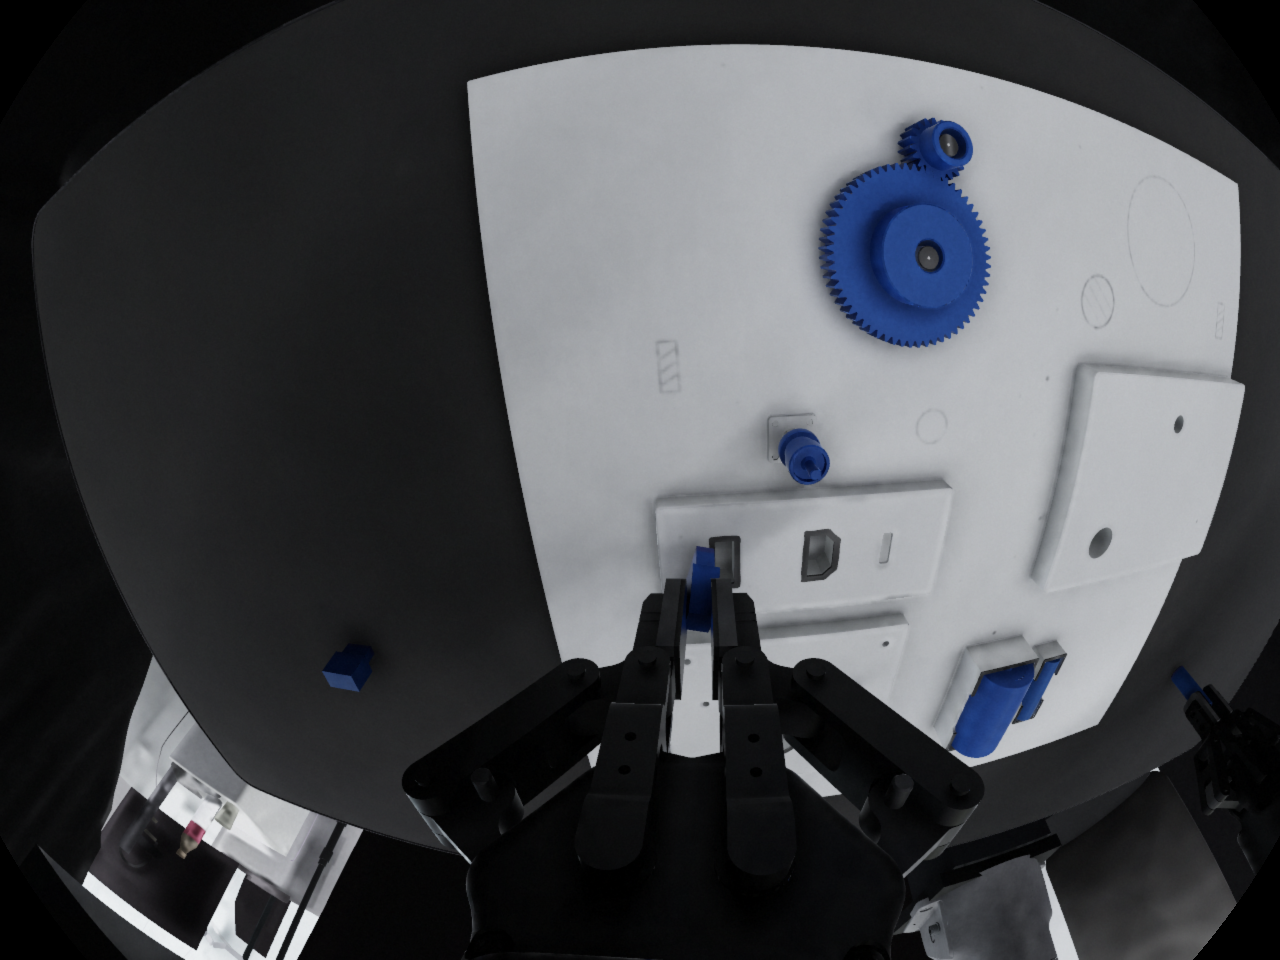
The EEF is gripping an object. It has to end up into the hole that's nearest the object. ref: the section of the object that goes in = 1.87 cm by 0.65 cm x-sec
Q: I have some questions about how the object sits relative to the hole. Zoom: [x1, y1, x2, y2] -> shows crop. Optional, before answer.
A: [620, 480, 780, 640]
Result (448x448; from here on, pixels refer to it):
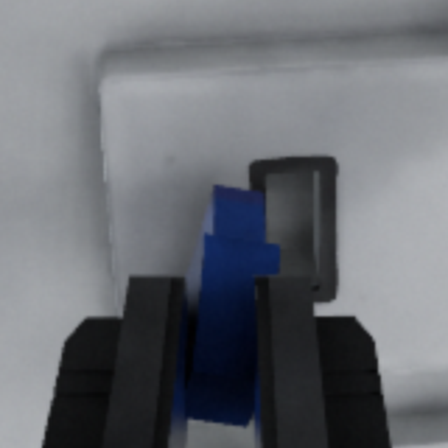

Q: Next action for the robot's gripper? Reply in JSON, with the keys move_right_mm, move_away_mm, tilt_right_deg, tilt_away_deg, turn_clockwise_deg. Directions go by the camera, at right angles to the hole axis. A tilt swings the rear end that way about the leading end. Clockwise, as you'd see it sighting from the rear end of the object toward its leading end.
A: {"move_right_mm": 9.3, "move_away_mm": 4.3, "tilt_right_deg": 4, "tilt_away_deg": -14, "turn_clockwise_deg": -14}

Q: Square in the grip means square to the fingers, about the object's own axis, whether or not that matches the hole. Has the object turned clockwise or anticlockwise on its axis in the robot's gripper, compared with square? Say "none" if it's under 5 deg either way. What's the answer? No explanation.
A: clockwise

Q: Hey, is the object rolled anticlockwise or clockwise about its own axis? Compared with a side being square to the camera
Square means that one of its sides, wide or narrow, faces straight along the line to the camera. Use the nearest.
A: clockwise

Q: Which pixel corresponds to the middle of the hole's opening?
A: (293, 233)

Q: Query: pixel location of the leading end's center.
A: (223, 235)

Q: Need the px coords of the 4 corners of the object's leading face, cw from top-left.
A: (214, 183), (264, 191), (232, 283), (185, 276)

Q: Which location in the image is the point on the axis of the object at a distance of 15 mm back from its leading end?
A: (222, 325)

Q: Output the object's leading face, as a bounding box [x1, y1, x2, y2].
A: [185, 183, 264, 283]

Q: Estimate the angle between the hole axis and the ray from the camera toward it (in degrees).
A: 33.8

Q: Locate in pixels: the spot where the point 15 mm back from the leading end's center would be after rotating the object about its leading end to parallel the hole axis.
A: (228, 303)

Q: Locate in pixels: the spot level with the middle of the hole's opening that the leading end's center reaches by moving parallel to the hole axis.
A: (222, 215)
